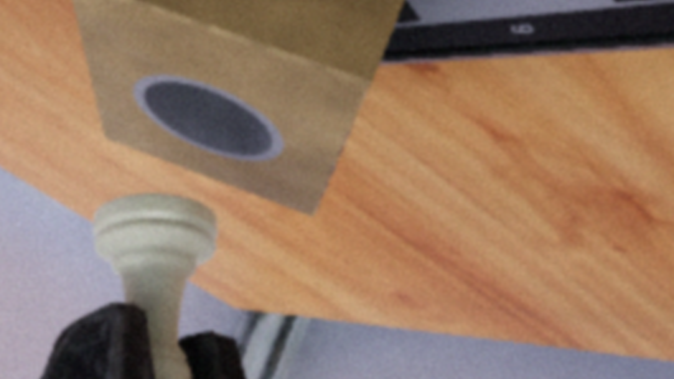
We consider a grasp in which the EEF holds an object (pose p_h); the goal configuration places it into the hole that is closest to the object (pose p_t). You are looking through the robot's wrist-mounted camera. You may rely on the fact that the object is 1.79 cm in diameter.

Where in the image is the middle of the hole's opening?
(207, 120)

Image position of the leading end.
(155, 217)

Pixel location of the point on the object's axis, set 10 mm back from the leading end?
(153, 283)

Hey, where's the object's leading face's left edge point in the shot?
(94, 212)

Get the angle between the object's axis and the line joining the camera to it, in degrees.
67.6

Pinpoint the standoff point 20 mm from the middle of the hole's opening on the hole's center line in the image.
(157, 234)

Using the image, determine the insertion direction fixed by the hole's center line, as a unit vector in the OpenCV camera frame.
[0.40, -0.89, 0.21]

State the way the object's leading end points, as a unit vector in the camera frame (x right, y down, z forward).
[0.04, -0.94, 0.34]

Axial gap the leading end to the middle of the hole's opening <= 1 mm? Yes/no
No

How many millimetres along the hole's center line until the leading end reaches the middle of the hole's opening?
19.2 mm

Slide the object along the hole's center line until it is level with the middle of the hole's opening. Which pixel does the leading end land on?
(205, 103)

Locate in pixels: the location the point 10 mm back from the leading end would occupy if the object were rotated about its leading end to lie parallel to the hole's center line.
(128, 279)

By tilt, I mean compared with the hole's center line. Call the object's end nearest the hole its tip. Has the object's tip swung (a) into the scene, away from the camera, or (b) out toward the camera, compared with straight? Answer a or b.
a

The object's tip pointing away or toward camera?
away

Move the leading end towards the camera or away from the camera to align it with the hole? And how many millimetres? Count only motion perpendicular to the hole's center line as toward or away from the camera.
5.6 mm away

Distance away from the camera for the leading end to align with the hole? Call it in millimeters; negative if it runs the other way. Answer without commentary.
5.6

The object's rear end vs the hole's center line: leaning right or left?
Right

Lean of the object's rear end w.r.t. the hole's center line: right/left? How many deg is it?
20.3° right

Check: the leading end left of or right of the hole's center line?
Left

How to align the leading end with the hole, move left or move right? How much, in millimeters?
1.2 mm right
